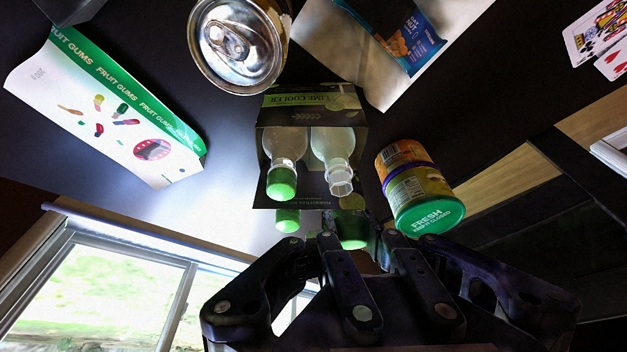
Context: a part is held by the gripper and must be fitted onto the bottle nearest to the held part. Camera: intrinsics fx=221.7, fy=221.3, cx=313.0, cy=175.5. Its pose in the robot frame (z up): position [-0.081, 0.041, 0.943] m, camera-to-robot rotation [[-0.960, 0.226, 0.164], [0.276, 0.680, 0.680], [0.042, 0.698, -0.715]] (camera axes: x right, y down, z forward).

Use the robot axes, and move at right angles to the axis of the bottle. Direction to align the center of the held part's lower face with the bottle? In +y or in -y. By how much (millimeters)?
+y, 2.1 mm

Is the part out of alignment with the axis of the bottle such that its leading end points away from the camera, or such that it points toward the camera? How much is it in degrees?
Toward, 12 degrees

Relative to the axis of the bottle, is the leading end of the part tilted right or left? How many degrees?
Right, 3 degrees

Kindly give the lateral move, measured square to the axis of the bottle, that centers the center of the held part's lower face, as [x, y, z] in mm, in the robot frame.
[0.2, 2.1, 0.0]

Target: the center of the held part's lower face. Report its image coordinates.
(347, 221)

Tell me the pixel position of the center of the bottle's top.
(341, 189)

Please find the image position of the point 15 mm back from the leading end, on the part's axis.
(349, 242)

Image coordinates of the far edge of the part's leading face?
(348, 227)

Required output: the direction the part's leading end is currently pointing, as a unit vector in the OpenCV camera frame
[-0.03, -0.83, 0.55]

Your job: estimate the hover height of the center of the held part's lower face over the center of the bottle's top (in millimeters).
34.5 mm

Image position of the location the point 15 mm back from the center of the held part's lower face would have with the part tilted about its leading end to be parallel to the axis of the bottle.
(350, 240)

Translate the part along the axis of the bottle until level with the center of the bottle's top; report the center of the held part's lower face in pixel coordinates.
(341, 187)
